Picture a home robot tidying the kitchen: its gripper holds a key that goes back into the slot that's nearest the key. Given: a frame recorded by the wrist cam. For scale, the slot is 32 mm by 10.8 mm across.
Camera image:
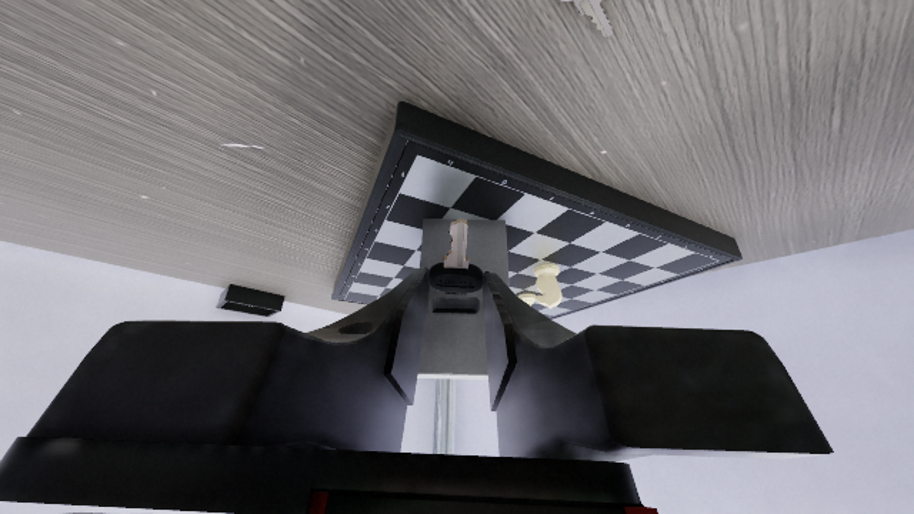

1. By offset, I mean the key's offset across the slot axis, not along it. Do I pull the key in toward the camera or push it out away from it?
Push it out away from the camera, 1.9 mm.
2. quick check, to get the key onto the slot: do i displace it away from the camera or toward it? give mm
away from the camera, 1.9 mm
